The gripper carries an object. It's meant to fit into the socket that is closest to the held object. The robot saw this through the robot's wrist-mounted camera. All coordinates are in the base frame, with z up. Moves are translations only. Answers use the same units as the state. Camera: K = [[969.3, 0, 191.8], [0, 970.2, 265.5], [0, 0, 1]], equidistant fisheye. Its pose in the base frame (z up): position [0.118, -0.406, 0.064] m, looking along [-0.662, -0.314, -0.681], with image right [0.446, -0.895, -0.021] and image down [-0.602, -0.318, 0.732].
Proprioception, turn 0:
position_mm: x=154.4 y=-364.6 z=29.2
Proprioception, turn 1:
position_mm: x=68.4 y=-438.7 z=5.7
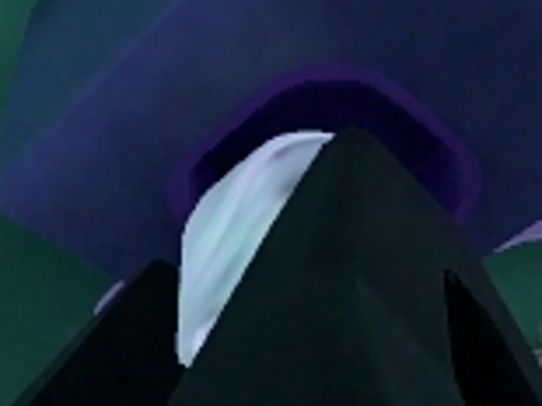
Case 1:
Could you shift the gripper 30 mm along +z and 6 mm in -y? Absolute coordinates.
x=68.4 y=-444.7 z=35.7

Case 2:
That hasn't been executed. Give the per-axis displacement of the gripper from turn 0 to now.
x=-86.0 y=-74.1 z=-23.5

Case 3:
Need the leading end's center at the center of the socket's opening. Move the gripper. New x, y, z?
x=69.8 y=-440.4 z=4.4
